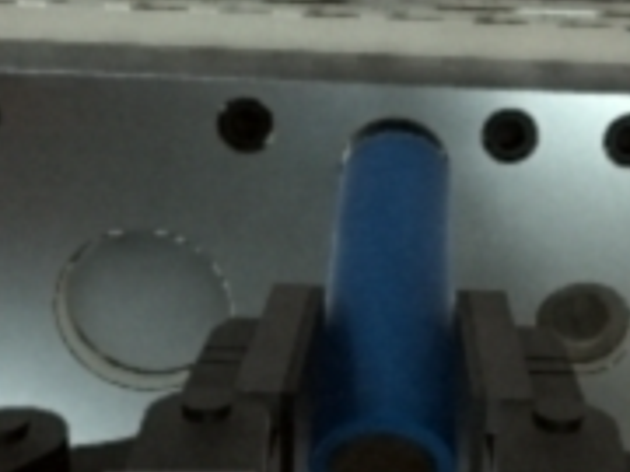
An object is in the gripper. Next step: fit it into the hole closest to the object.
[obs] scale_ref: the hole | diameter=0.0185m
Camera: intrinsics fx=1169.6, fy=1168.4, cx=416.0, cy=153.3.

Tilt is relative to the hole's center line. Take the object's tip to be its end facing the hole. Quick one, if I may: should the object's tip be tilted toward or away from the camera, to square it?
Away
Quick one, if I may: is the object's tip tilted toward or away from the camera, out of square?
Toward
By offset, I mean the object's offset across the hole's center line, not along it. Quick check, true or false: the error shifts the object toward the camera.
True
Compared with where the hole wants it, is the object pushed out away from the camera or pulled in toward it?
Pulled in
